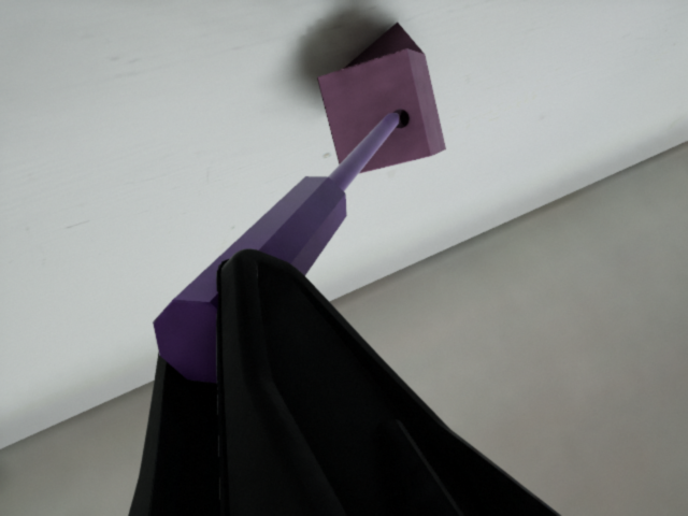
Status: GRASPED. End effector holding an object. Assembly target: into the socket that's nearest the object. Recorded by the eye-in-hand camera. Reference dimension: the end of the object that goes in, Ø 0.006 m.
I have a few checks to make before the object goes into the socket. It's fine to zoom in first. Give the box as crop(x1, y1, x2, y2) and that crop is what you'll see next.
crop(340, 70, 450, 180)
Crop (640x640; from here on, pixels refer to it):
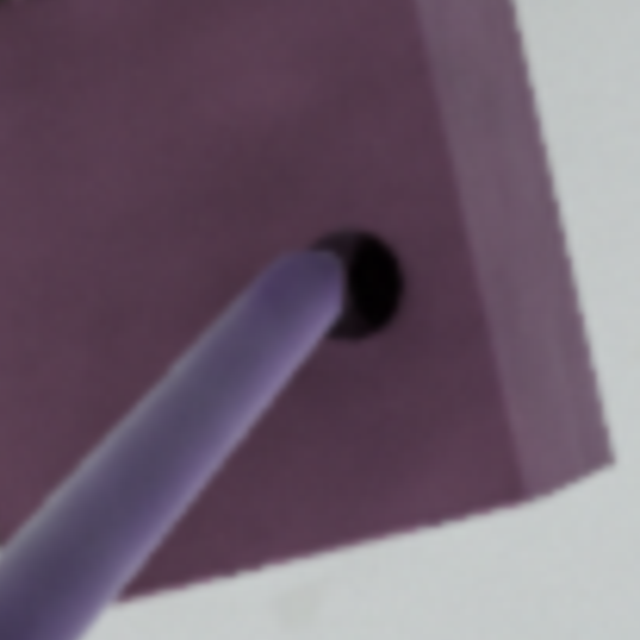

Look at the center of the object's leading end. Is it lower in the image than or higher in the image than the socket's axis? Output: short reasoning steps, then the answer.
Leading end at (328, 261), socket at (348, 285)
Gap along the axis ≈ 3.3 mm
Pushed straight in, it lands at (339, 260)
Its miss has a component of 24.4 px toward the top of the picture
Scale that way ≈ 13.75 px/mm
Offset = 24.4 / 13.75 = 1.8 mm
Final answer: Higher

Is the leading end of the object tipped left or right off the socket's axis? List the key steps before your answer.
Leading end at (328, 261)
50 mm back along its center line: (200, 409)
If it were straight, that would be at (125, 282)
The difference has a component of 72.7 px right
At about 15.59 px/mm, that's 72.7 / 15.59 = 4.7 mm
Its rear end leans asin(4.7 / 50) = 5° that way, so its leading end points left
Final answer: Left

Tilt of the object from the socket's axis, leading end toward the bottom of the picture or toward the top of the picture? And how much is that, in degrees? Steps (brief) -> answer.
Leading end at (328, 261)
50 mm back along its center line: (200, 409)
If it were straight, that would be at (125, 282)
The difference has a component of 126.6 px toward the bottom of the picture
At about 16.82 px/mm, that's 126.6 / 16.82 = 7.5 mm
Its rear end leans asin(7.5 / 50) = 9° that way, so its leading end points toward the top of the picture
Final answer: 9° up

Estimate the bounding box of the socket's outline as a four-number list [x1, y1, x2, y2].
[295, 228, 402, 341]

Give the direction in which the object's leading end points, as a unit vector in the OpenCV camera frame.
[0.24, -0.40, 0.89]

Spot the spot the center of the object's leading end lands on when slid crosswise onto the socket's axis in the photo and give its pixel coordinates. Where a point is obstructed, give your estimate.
(337, 286)
